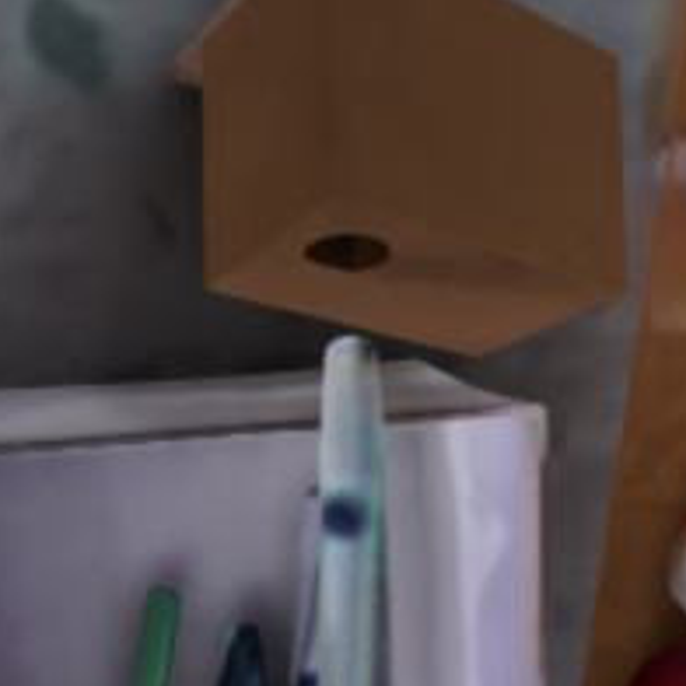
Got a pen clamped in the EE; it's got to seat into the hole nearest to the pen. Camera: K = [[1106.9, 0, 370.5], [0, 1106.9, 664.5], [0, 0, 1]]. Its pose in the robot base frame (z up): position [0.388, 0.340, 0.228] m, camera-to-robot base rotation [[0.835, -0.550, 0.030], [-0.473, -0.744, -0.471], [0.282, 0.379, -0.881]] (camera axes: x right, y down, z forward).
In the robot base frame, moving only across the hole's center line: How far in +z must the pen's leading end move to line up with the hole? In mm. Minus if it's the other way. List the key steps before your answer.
Move right ≈ -0.1 mm, along [0.85, -0.46, 0.26]
Move away from the camera ≈ 0.2 mm, along [-0.01, -0.51, -0.86]
z: -0.1 × 0.26 + 0.2 × -0.86 = -0.2 mm
=> -0.2

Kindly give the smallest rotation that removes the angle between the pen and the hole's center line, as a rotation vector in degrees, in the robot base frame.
[12, -7, 4]

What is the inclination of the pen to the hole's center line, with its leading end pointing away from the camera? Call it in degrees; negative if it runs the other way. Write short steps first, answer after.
If it were straight, the pen would be seen about 70° from end-on
It's seen about 56° from end-on
Its back end leans 70 - 56 = 14° towards the camera, so its leading end points away from the camera
=> 14

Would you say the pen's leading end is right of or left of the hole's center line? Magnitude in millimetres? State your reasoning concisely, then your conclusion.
Leading end at x=350, y=344, hole at x=347, y=254
Gap along the axis ≈ 12.0 mm
Pushed straight in, it lands at x=348, y=253
Its miss has a component of 0.7 px right
Scale that way ≈ 7.76 px/mm
Offset = 0.7 / 7.76 = 0.1 mm
=> 0.1 mm right

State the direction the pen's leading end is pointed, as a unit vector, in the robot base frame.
[0.51, 0.57, -0.64]

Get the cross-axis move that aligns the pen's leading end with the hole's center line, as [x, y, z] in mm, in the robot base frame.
[-0.1, -0.1, -0.2]

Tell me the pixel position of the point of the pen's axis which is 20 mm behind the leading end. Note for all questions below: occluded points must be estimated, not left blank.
x=353, y=484

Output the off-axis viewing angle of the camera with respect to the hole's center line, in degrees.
66

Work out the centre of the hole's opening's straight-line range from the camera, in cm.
15.2 cm

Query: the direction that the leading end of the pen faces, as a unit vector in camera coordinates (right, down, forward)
[-0.02, -0.95, 0.31]
